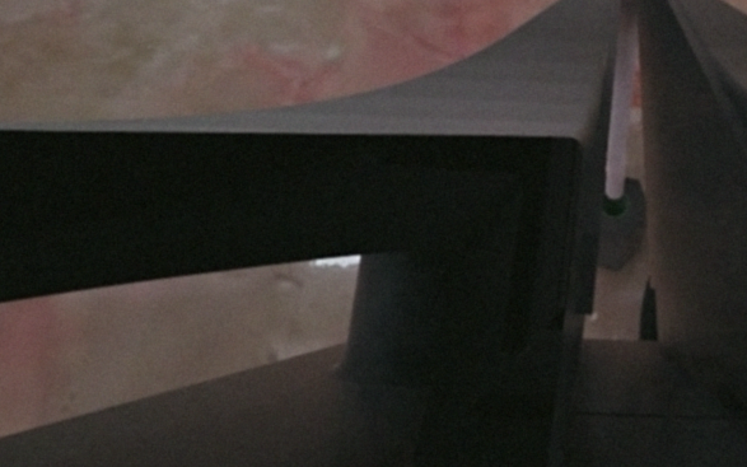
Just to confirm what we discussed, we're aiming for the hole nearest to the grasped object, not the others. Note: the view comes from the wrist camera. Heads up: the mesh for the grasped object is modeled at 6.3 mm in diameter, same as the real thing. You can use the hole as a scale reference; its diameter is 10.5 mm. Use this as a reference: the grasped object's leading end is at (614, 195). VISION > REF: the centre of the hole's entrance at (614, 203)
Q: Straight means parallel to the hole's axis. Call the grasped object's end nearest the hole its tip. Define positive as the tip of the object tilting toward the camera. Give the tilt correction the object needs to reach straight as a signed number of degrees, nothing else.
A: -10
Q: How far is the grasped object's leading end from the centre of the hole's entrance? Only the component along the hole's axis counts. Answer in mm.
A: 11 mm
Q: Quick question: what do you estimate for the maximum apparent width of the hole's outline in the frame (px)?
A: 27 px
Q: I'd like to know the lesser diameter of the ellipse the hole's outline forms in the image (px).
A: 25 px
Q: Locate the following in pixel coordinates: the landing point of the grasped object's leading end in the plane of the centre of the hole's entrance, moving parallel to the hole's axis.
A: (612, 207)
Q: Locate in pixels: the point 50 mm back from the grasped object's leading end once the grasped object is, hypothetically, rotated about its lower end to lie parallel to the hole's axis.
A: (623, 118)
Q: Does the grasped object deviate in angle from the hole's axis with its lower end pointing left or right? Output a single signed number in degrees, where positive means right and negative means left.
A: 2
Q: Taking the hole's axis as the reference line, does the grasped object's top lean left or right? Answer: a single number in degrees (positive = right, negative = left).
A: -2
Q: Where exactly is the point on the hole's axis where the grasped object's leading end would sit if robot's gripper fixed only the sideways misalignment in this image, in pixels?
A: (615, 190)
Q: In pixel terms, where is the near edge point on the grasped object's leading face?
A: (613, 201)
